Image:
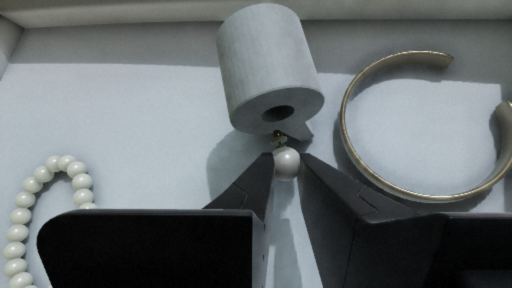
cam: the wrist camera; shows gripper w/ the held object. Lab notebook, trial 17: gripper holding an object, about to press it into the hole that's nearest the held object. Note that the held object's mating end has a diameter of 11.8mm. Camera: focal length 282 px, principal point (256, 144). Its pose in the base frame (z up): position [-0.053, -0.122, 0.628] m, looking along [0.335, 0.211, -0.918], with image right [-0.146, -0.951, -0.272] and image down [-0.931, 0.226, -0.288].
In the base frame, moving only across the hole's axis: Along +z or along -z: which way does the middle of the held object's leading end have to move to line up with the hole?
+z

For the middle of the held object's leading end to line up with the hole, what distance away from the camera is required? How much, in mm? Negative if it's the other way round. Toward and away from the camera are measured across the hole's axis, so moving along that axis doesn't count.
-9.4

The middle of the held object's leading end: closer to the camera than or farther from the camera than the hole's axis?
Farther

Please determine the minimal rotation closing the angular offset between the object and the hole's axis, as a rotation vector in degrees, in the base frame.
[0, 3, -1]

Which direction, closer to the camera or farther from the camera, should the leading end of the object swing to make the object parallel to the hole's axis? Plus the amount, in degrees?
Farther, 3°

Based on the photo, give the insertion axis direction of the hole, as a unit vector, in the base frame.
[1.00, 0.05, 0.00]
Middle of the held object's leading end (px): (276, 130)
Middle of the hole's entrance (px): (277, 114)
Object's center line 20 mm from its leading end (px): (289, 178)
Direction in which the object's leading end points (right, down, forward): [-0.23, -0.93, 0.30]
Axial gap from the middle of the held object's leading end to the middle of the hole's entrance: 2.3 mm
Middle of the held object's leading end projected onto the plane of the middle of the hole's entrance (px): (274, 125)
